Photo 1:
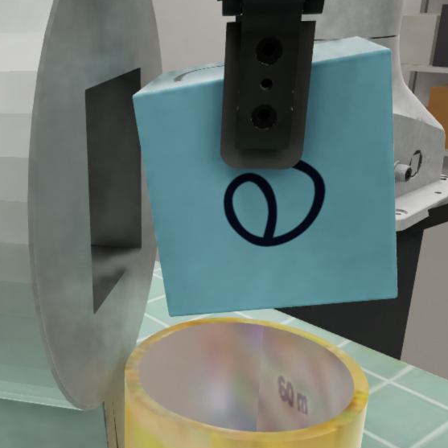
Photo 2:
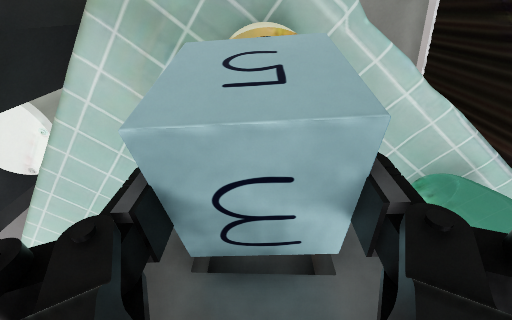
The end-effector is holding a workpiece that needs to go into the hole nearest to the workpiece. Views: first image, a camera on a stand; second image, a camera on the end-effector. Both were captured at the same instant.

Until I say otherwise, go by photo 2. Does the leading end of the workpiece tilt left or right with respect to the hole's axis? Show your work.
Leading end at (262, 192)
50 mm back along its center line: (256, 113)
If it were straight, that would be at (266, 104)
The difference has a component of 8.8 px left
At about 2.42 px/mm, that's 8.8 / 2.42 = 3.6 mm
Its rear end leans asin(3.6 / 50) = 4° that way, so its leading end points right
Answer: Right
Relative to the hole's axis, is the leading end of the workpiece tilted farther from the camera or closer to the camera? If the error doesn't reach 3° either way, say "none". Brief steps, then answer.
Leading end at (262, 192)
50 mm back along its center line: (256, 113)
If it were straight, that would be at (266, 104)
The difference has a component of 7.4 px closer to the camera
At about 0.88 px/mm, that's 7.4 / 0.88 = 8.4 mm
Its rear end leans asin(8.4 / 50) = 10° that way, so its leading end points farther from the camera
Answer: Farther
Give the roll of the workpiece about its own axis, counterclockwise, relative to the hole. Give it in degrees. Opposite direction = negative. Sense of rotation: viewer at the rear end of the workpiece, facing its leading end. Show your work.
Across its leading end, its midline runs from (204, 194) to (322, 190)
Matched to the hole, that would run from (204, 194) to (322, 190)
So it's rolled about 0°
Answer: 0
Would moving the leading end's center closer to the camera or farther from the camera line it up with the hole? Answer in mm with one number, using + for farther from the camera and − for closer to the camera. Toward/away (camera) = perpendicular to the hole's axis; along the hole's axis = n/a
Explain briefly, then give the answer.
Photo 2: leading end at (262, 192), hole at (262, 214)
Photo 1: leading end at (165, 187), hole at (118, 184)
Let g be the gap along the axis, d the offset away from photo 2's camera, and s the offset to the right in photo 2
s ≈ -0.5 mm
In photo 2 it looks 11.7 mm out along the axis: 0.69 g + 0.73 d = 11.7
In photo 1 it looks 0.3 mm across the axis (down is positive): 0.98 d + 0.22 s = 0.3
Solving: g = 16.5 mm, d = 0.4 mm
Answer: -0.4
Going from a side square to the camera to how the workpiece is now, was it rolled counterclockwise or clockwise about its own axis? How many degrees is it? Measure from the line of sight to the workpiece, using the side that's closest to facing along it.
Clockwise, 3°
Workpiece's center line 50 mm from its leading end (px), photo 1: (316, 166)
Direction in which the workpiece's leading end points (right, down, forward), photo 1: [-0.96, 0.09, 0.28]
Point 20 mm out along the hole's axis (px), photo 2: (263, 188)
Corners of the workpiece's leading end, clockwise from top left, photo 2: (213, 153), (311, 148), (339, 254), (190, 257)
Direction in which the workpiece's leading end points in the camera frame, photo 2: [0.07, 0.73, 0.68]
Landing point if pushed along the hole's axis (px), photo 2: (261, 214)
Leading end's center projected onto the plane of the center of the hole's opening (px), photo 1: (118, 184)
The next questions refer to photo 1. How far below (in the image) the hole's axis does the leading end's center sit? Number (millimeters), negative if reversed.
0.3
